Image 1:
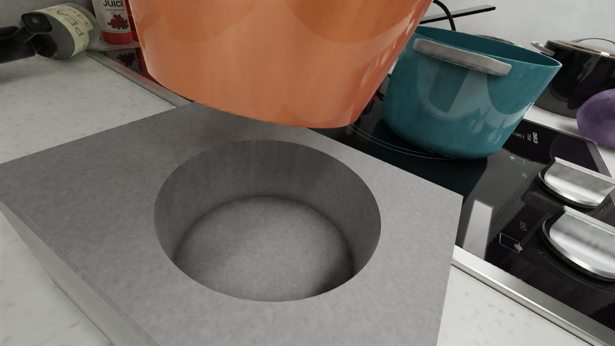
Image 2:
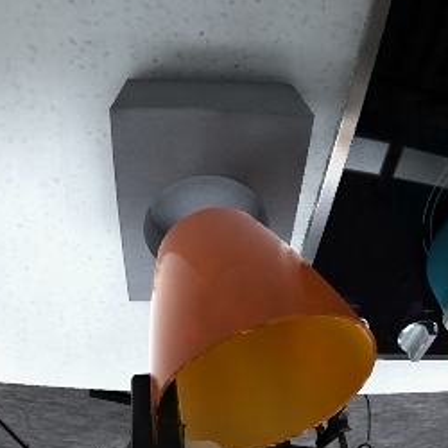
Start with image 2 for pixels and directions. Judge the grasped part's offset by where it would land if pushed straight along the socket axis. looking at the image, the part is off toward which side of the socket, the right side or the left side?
the right side
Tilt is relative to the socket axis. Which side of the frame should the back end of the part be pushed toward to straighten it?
Left
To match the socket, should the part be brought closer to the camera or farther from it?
Farther
